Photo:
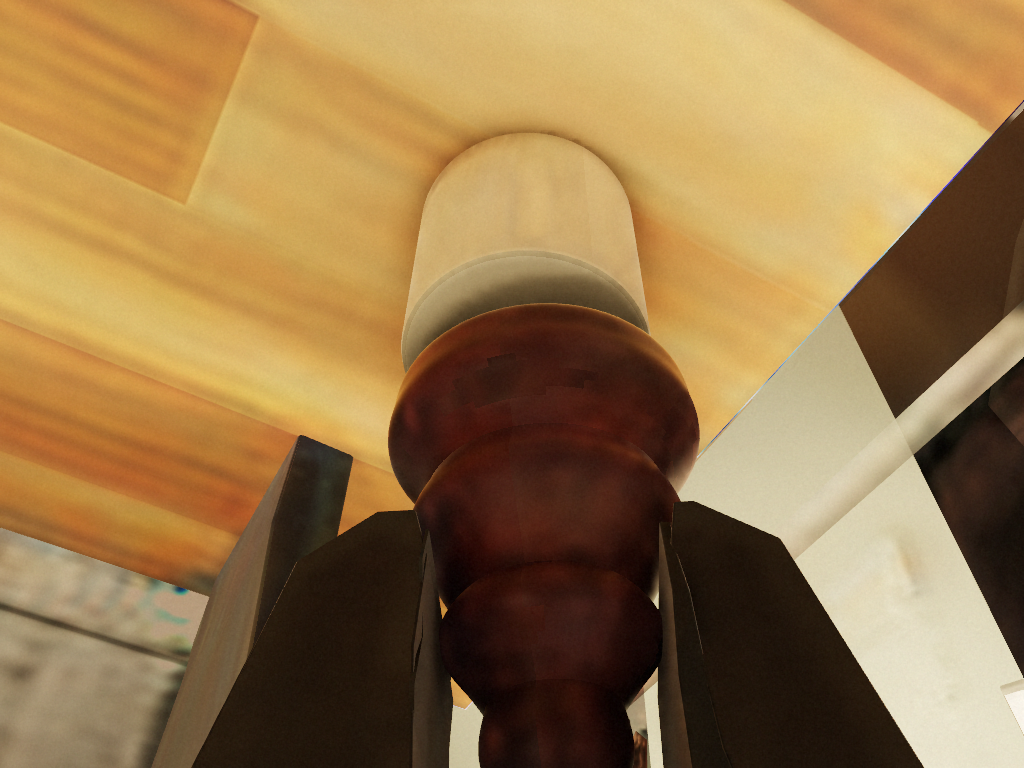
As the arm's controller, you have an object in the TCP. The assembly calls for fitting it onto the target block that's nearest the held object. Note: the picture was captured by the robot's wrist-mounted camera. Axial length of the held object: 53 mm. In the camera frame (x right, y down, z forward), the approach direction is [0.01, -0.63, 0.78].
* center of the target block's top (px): [526, 360]
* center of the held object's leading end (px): [541, 394]
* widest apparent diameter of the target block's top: 252 px
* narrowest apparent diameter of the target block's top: 199 px
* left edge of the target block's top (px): [399, 361]
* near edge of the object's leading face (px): [542, 293]
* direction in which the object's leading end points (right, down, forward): [-0.01, -0.72, 0.70]
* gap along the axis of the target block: 2.2 mm
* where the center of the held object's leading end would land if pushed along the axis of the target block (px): [541, 382]
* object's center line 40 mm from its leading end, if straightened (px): [545, 701]
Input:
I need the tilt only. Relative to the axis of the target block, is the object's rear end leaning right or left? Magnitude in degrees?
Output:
right, 1°
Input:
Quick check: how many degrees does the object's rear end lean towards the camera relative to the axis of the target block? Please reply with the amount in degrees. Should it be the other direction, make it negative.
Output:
-7
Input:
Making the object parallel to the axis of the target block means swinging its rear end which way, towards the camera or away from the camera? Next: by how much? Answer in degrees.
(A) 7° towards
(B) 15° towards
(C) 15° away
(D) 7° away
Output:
A
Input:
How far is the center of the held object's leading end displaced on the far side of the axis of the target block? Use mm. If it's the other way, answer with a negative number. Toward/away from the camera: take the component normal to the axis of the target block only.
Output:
+3.2
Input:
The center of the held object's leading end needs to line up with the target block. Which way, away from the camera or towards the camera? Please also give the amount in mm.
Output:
towards, 3.2 mm
